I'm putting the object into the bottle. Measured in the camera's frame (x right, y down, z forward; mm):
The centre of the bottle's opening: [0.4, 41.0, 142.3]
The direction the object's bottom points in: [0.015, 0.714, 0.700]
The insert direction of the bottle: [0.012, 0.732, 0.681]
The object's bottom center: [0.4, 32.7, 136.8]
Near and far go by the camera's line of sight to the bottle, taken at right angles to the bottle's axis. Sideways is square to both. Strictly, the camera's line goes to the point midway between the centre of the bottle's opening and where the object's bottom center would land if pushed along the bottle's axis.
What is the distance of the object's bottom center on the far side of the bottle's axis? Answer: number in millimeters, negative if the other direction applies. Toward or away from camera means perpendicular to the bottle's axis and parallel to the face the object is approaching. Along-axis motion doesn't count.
2
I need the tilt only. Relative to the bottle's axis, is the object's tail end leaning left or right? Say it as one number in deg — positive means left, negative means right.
0
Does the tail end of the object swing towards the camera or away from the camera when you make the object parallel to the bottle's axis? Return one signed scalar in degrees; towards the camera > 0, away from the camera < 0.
-1
